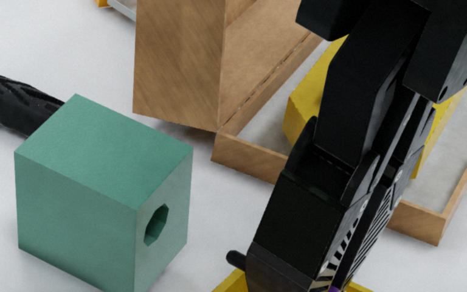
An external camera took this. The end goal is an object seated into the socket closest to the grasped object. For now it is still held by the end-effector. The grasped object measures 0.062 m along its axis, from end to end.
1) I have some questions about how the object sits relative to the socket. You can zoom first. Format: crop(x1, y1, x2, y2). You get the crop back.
crop(80, 102, 270, 292)
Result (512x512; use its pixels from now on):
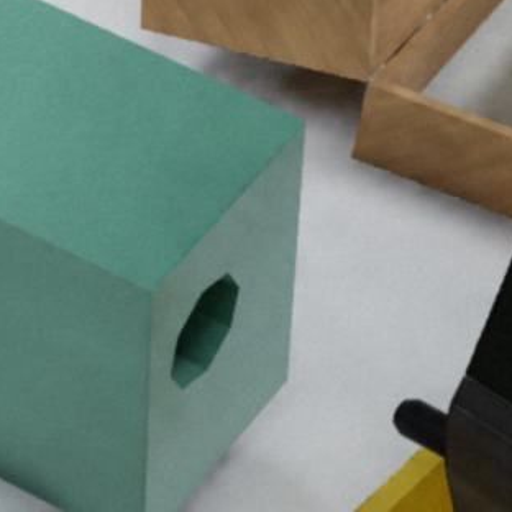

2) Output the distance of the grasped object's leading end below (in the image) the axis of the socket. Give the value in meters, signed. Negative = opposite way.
-0.0018

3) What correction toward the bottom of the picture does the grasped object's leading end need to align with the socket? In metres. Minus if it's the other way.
0.0018
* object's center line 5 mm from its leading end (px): (427,426)
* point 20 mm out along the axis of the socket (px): (319,386)

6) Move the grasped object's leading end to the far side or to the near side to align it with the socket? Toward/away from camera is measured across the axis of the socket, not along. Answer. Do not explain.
near side

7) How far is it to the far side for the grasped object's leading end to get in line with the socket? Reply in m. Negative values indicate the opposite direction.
-0.0017
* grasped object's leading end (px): (399,411)
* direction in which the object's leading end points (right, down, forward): [-0.83, -0.42, 0.36]

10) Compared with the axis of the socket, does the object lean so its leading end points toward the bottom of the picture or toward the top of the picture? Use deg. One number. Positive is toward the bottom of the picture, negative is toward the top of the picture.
-2

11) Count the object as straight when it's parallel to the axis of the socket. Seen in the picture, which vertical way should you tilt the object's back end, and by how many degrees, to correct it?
Up, 2°
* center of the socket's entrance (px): (205,331)
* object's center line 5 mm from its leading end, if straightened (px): (428,425)
